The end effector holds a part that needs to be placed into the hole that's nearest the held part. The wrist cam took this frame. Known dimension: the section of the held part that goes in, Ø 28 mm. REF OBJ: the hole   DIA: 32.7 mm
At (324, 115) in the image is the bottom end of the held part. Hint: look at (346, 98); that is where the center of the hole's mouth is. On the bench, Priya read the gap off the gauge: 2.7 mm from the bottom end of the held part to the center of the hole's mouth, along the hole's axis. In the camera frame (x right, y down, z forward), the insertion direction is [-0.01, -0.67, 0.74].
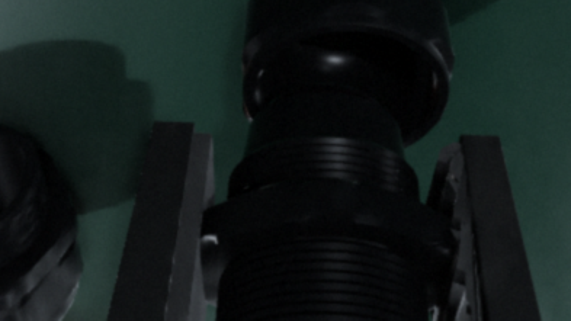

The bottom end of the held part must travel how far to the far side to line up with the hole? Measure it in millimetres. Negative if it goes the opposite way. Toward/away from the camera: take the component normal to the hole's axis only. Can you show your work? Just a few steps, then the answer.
Leading end at (324, 115), hole at (346, 98)
Gap along the axis ≈ 2.7 mm
Pushed straight in, it lands at (324, 104)
Its miss has a component of 5.4 px to the far side
Scale that way ≈ 3.65 px/mm
Offset = 5.4 / 3.65 = 1.5 mm
=> -1.5
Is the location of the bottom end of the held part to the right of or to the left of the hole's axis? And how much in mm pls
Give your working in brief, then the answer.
Leading end at (324, 115), hole at (346, 98)
Gap along the axis ≈ 2.7 mm
Pushed straight in, it lands at (324, 104)
Its miss has a component of 22.3 px left
Scale that way ≈ 5.44 px/mm
Offset = 22.3 / 5.44 = 4.1 mm
=> left, 4.1 mm
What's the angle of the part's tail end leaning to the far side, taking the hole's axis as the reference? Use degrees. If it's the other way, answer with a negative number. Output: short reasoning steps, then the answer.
Leading end at (324, 115)
30 mm back along its center line: (322, 272)
If it were straight, that would be at (325, 261)
The difference has a component of 12.0 px to the far side
At about 3.44 px/mm, that's 12.0 / 3.44 = 3.5 mm
Its tail end leans asin(3.5 / 30) = 7° that way, so its leading end points to the near side
=> 7
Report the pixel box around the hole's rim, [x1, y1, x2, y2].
[257, 33, 435, 154]
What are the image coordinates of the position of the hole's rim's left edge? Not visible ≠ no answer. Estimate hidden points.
(255, 100)
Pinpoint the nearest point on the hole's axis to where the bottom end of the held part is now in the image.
(346, 109)
